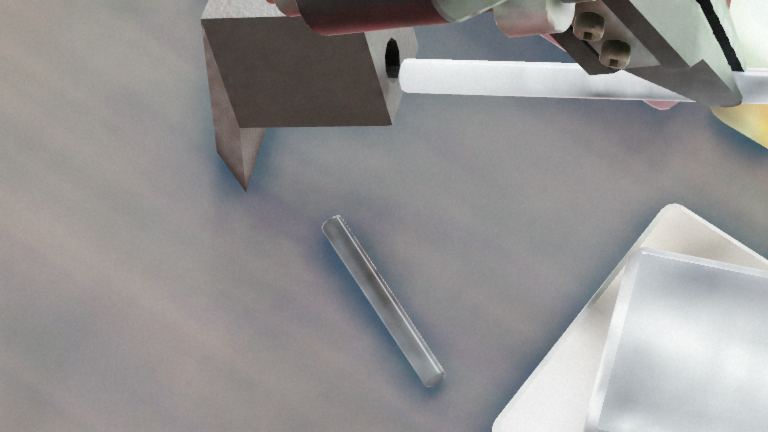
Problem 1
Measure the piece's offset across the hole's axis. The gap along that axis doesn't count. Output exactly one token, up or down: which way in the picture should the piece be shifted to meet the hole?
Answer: up
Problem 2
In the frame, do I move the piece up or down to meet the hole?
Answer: up
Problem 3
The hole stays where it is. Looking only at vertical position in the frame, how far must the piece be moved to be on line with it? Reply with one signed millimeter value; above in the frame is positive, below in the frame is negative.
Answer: +2.9 mm
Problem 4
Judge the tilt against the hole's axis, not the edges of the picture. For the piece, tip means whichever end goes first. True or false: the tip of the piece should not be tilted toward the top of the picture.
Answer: True
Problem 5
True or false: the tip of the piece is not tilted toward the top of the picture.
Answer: False
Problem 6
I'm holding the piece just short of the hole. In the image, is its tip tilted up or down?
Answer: Up
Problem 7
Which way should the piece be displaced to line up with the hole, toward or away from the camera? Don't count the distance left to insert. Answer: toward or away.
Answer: away
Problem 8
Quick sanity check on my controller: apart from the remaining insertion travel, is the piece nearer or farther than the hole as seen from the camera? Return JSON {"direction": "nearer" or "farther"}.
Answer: {"direction": "nearer"}
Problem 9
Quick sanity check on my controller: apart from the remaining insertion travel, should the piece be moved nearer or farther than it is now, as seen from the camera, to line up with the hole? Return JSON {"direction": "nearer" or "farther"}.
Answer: {"direction": "farther"}
